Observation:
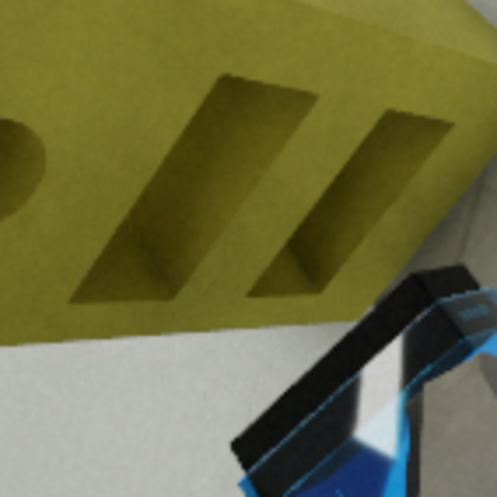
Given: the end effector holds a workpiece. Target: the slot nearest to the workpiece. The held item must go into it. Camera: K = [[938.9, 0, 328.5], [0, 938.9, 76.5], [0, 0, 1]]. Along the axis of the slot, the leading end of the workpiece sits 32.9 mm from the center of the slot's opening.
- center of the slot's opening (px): (194, 198)
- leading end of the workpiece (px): (343, 351)
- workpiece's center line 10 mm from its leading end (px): (377, 403)
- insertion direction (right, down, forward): [-0.53, -0.62, 0.58]
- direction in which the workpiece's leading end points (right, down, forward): [-0.55, -0.72, 0.43]
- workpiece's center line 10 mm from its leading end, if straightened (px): (376, 400)
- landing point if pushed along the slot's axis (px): (248, 211)

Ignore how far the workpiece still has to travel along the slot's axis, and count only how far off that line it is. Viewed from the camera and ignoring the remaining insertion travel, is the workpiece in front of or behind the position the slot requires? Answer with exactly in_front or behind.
behind

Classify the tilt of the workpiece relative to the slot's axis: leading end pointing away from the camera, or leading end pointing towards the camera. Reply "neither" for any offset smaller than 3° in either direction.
towards

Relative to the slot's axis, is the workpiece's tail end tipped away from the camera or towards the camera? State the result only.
away

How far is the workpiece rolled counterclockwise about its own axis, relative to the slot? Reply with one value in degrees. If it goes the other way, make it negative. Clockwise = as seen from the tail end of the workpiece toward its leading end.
-2

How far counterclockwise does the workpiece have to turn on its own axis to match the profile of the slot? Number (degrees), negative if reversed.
2

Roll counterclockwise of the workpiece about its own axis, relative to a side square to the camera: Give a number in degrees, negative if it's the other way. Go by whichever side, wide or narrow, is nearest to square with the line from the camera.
32
